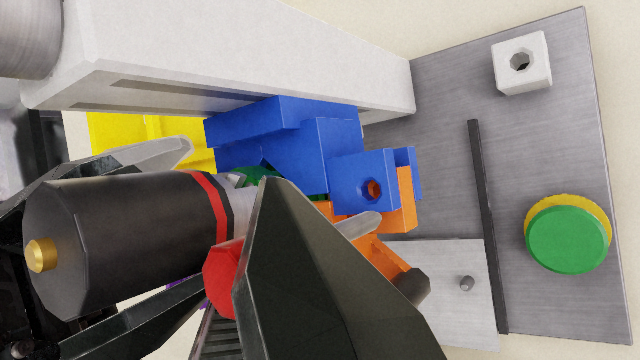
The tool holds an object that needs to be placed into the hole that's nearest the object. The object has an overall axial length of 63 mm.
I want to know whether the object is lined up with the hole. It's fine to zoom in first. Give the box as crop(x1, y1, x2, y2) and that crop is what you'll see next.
crop(320, 140, 450, 270)
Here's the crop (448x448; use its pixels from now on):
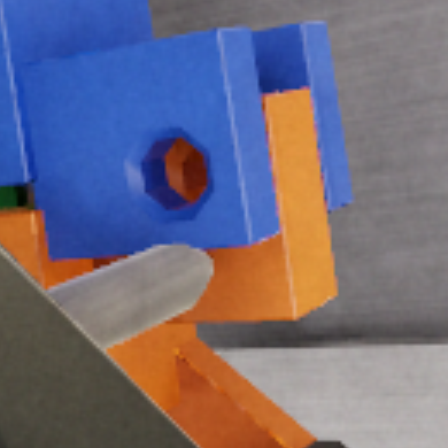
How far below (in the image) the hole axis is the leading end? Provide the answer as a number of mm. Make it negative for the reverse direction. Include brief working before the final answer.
Leading end at [202, 264], hole at [169, 174]
Gap along the axis ≈ 7.5 mm
Pushed straight in, it lands at [234, 250]
Its miss has a component of 93.1 px down in the image
Scale that way ≈ 9.87 px/mm
Offset = 93.1 / 9.87 = 9.4 mm
Answer: 9.4
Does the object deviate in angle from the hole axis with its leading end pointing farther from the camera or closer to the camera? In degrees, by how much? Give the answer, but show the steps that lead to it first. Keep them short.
If it were straight, the object would be seen about 27° from end-on
It's seen about 32° from end-on
Its back end leans 32 - 27 = 5° farther from the camera, so its leading end points closer to the camera
Answer: 5° closer
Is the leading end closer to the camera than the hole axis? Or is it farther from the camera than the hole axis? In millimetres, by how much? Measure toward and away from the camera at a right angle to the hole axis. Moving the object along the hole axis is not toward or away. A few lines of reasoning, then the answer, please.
Leading end at [202, 264], hole at [169, 174]
Gap along the axis ≈ 7.5 mm
Pushed straight in, it lands at [234, 250]
Its miss has a component of 35.4 px closer to the camera
Scale that way ≈ 8.85 px/mm
Offset = 35.4 / 8.85 = 4.0 mm
Answer: 4.0 mm closer
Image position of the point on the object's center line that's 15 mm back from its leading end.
[117, 301]
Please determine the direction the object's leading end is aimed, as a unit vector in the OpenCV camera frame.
[0.61, -0.14, 0.78]
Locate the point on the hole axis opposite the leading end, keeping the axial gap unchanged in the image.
[134, 184]
